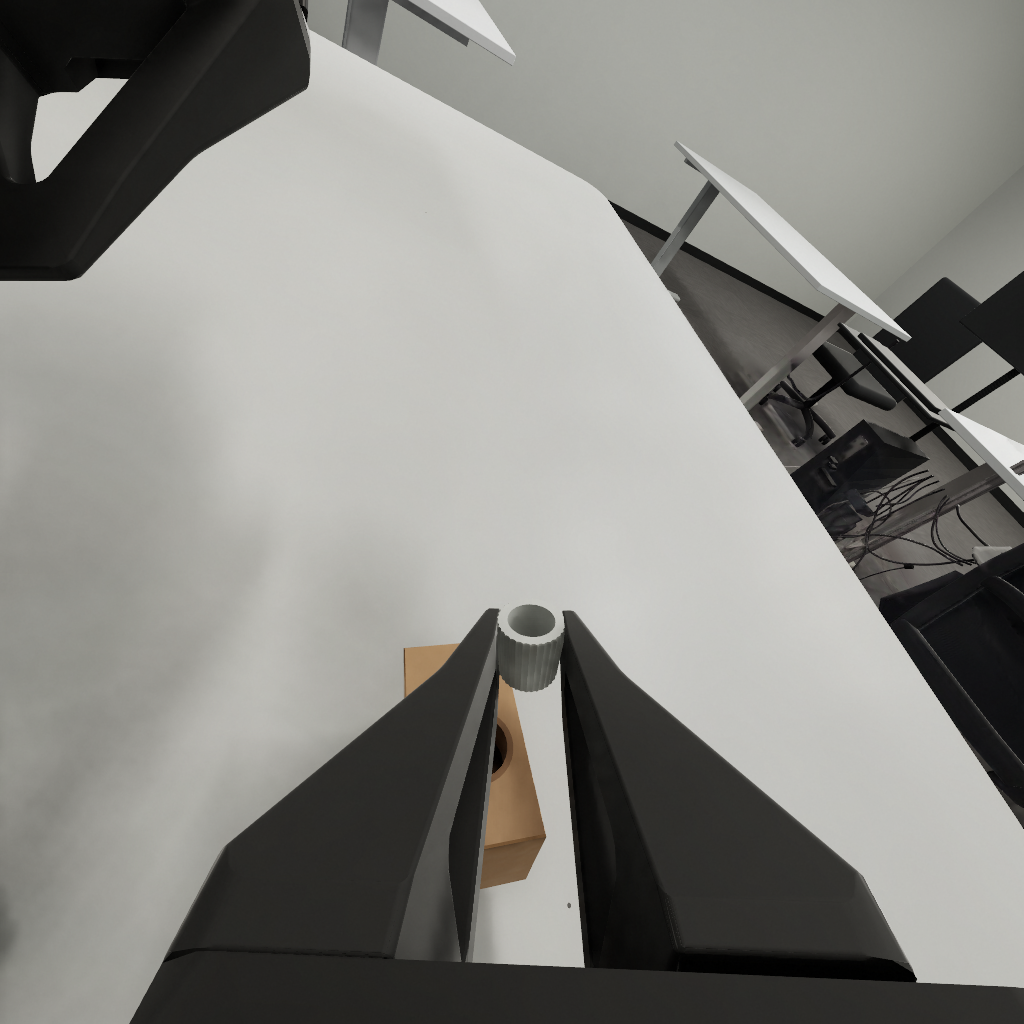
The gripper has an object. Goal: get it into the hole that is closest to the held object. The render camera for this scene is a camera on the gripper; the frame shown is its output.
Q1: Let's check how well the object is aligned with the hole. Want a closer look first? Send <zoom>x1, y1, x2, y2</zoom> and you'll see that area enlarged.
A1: <zoom>390, 550, 630, 790</zoom>
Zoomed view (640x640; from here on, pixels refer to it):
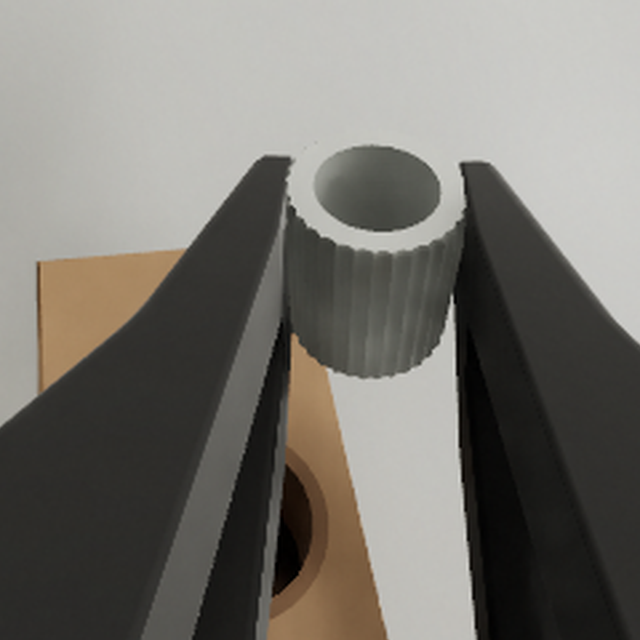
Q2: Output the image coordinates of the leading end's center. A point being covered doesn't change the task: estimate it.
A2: [366, 321]
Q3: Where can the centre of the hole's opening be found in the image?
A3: [229, 520]
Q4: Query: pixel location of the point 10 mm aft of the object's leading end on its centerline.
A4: [372, 239]
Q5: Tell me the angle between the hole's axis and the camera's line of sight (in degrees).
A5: 26
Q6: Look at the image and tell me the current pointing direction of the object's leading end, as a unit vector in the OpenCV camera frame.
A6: [-0.04, 0.88, 0.47]
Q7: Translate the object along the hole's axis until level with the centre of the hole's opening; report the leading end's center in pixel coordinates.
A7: [330, 457]
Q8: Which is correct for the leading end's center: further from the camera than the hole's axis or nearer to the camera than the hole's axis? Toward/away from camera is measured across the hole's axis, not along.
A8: further
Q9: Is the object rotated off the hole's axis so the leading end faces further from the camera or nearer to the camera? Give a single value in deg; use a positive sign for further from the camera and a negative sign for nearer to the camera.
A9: -8
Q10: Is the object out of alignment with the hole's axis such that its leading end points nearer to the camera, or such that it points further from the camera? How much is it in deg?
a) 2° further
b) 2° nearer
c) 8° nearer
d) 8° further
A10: c
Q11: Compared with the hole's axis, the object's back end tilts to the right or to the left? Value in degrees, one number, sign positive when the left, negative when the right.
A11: 7
